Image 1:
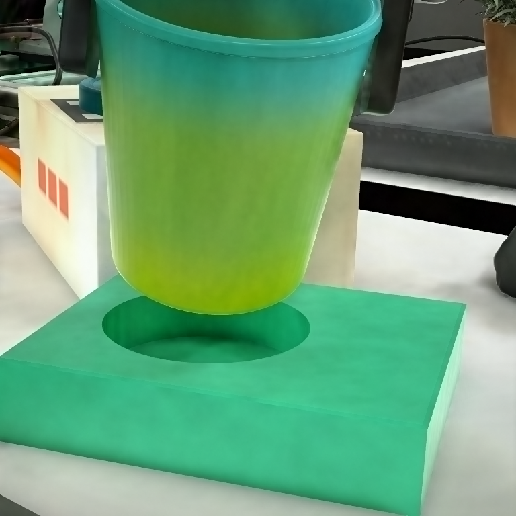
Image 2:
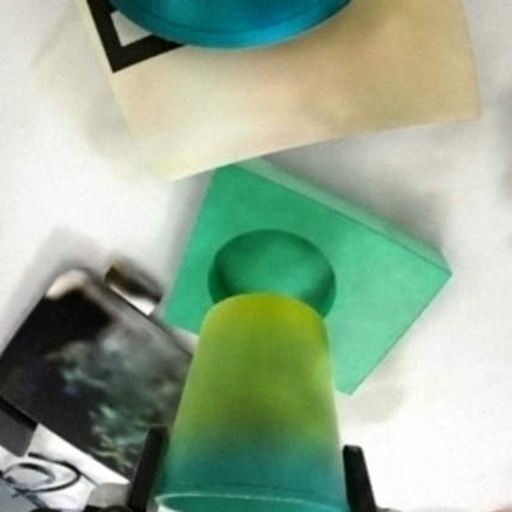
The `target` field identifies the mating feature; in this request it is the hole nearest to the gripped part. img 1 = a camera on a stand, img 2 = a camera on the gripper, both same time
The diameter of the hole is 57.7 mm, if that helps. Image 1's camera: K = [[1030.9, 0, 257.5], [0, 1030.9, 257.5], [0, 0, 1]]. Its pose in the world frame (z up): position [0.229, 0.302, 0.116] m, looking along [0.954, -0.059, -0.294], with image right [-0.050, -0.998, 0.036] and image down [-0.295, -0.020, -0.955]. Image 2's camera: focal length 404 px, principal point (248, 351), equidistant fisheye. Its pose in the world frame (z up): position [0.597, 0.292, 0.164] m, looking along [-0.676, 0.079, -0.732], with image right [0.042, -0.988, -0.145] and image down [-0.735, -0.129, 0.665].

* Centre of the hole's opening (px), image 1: (206, 322)
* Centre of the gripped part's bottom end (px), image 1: (208, 261)
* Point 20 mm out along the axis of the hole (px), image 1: (208, 254)
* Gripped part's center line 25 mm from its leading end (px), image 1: (217, 179)
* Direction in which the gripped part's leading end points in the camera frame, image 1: [-0.12, 0.83, 0.55]
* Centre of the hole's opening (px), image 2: (271, 288)
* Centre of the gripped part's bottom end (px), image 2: (264, 329)
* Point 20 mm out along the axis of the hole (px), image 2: (266, 314)
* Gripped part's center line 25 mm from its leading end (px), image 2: (261, 383)
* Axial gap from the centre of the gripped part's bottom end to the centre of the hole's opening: 20.3 mm
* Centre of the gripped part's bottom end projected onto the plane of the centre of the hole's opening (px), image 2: (270, 301)
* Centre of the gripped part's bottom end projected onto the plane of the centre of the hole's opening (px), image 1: (207, 332)
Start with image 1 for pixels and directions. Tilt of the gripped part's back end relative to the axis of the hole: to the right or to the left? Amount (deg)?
4.2° right
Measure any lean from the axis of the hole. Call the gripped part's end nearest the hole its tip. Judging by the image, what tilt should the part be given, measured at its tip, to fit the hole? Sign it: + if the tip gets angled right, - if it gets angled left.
4.2°
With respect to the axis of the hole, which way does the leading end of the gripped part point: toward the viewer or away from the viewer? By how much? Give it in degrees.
16.4° away
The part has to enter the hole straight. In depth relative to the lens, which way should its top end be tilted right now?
Away from the lens
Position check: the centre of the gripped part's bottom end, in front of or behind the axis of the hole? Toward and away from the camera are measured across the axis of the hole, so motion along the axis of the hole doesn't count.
In front
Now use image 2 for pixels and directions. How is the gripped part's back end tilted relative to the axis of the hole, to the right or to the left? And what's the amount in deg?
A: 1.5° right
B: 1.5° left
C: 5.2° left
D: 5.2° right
D
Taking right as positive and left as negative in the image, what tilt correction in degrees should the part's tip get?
5.2°
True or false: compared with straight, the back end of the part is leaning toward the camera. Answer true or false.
false
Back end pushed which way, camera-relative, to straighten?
Toward the camera.
